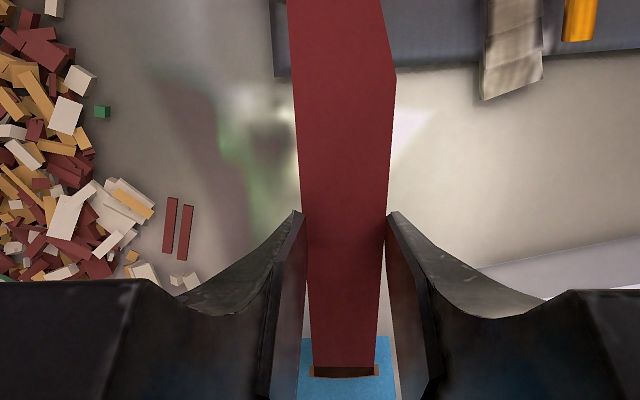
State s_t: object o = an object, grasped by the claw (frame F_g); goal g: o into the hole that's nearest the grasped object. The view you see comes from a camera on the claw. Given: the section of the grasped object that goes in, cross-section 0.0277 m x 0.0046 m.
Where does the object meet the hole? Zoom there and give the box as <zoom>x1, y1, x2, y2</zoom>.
<zoom>230, 150, 480, 400</zoom>
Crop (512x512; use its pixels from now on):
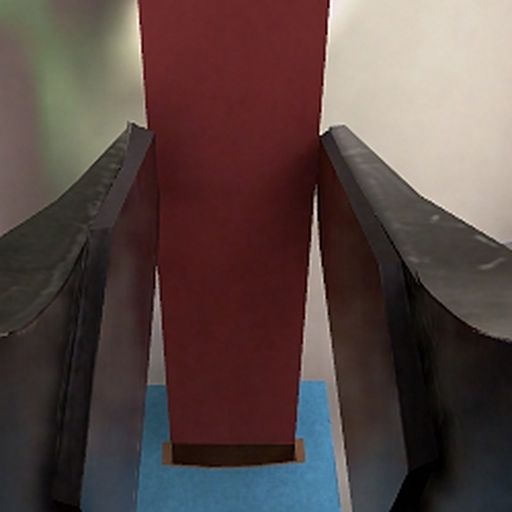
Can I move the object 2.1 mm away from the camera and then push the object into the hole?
Not yet. Tilt the object's rear end 7° toward the camera, pivoting on its leading end. Then make that move, and guide it straight in.
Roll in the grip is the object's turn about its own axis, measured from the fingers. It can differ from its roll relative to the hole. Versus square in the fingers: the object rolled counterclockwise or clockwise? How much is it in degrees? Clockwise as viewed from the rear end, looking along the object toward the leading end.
0°
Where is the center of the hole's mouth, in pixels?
(233, 453)
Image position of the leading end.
(232, 436)
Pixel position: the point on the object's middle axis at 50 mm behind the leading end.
(230, 280)
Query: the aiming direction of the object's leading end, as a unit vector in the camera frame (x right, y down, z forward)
[0.04, 0.81, 0.59]
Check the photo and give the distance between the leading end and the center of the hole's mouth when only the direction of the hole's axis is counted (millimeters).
13.0 mm
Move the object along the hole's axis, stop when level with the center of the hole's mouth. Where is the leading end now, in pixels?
(233, 462)
